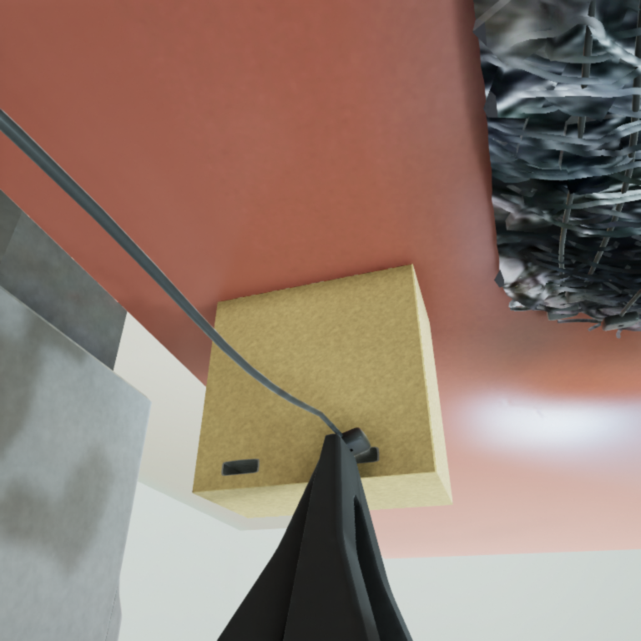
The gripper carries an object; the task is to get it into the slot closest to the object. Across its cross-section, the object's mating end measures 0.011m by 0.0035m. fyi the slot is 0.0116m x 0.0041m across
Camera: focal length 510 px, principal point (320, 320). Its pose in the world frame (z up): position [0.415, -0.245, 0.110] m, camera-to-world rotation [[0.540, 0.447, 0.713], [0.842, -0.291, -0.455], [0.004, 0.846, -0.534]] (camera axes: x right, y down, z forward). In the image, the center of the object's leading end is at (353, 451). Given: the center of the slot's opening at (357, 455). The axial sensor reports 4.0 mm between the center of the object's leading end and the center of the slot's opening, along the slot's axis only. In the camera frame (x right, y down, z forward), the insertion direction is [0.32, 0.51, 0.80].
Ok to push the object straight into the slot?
Not yet. Twist the object 18° clockwise, as seen from its back end. Then guide it straight in.

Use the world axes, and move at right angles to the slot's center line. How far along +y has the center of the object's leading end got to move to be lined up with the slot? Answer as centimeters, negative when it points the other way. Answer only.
0.01

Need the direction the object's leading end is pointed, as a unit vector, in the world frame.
[0.97, -0.23, -0.01]

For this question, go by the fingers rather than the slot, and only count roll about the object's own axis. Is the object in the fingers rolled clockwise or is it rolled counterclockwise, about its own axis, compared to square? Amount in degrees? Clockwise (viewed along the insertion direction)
counterclockwise, 16°

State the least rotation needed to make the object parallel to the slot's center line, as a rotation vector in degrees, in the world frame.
[0, 0, -1]

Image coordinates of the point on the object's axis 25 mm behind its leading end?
(324, 420)

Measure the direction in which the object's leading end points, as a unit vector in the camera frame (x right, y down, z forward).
[0.33, 0.50, 0.80]

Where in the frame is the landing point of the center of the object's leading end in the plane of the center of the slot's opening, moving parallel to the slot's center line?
(357, 455)
